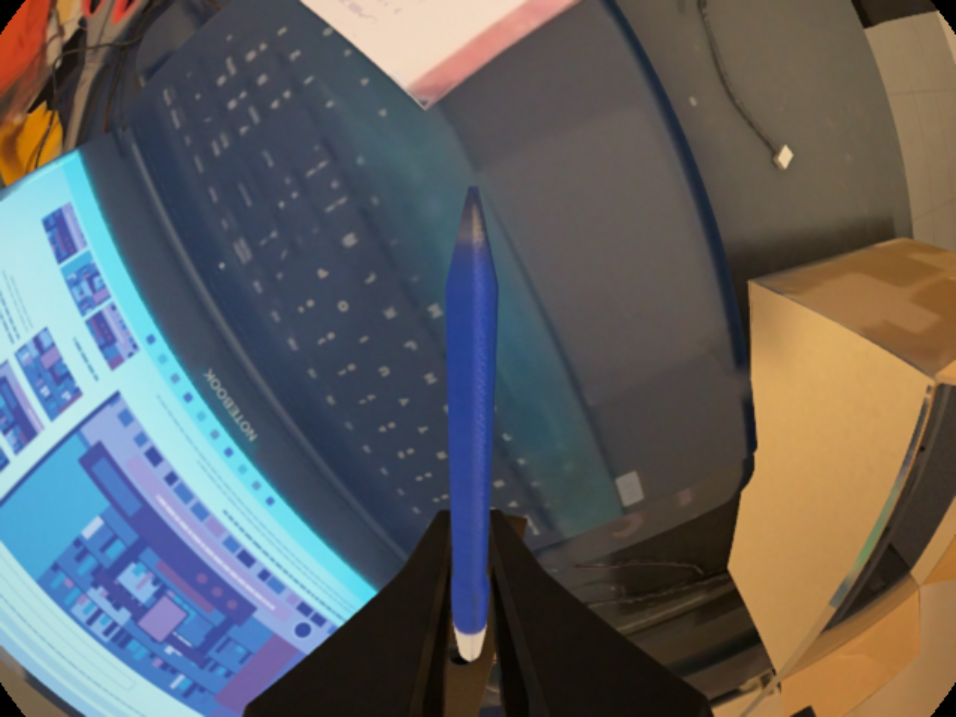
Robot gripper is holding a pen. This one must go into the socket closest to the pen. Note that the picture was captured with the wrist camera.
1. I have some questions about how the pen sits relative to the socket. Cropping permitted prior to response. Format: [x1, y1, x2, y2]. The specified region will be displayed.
[410, 567, 560, 717]
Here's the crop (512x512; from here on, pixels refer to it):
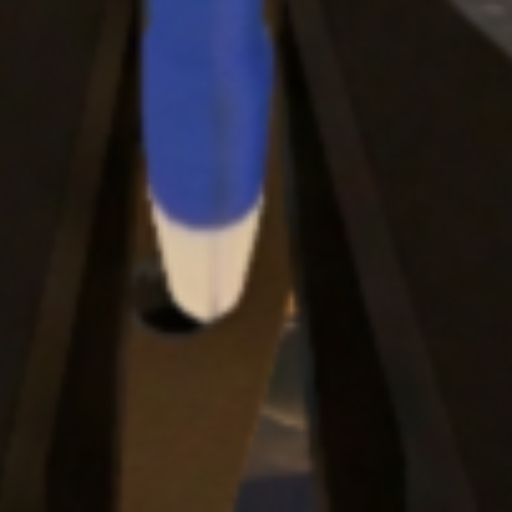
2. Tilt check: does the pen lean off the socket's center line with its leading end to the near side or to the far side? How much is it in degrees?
1° to the far side
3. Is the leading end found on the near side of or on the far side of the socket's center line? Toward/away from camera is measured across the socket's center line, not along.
Near side
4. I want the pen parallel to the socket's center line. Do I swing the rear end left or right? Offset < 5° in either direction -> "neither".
neither
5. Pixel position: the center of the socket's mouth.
[174, 297]
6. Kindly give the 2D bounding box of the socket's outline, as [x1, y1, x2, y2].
[131, 262, 218, 334]
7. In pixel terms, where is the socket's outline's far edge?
[180, 261]
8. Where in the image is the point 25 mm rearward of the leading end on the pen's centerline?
[206, 225]
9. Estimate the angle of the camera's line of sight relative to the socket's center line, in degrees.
24
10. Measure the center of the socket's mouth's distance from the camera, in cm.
18.0 cm
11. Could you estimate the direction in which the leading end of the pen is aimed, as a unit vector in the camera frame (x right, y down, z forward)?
[-0.01, 0.92, 0.40]
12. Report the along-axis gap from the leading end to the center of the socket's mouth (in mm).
0.3
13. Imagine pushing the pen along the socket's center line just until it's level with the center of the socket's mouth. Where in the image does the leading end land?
[205, 311]
